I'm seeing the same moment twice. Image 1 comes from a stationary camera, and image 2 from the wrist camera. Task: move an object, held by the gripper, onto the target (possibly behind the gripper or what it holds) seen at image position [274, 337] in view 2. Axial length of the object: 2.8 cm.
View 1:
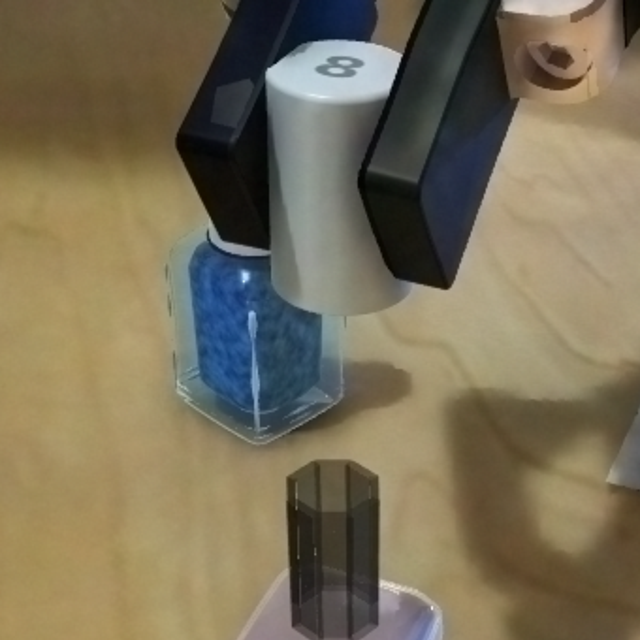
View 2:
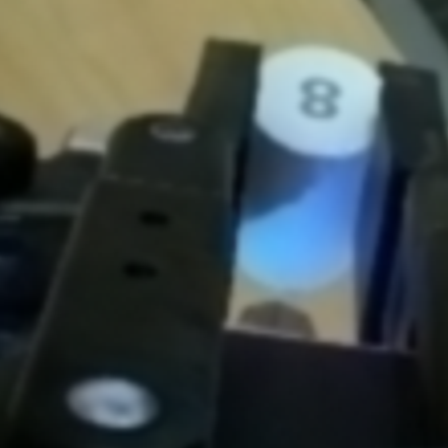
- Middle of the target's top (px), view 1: (332, 487)
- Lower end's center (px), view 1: (343, 280)
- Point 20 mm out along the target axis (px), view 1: (331, 365)
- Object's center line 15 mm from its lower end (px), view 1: (341, 168)
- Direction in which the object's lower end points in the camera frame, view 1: [-0.05, 0.77, 0.63]
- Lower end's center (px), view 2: (291, 232)
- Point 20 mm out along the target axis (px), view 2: (288, 262)
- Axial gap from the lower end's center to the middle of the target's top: 31.1 mm
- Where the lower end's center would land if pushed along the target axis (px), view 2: (269, 354)
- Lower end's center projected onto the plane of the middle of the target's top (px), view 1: (344, 476)

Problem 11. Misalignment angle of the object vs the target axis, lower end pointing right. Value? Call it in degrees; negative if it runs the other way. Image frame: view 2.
-1

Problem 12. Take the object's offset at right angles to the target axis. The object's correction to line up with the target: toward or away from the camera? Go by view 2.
Away

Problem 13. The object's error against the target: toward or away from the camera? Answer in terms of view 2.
Toward

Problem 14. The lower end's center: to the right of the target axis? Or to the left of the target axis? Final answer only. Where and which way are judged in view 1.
Right

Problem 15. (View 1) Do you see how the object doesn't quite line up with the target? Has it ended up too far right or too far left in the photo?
It's ended up too far right.
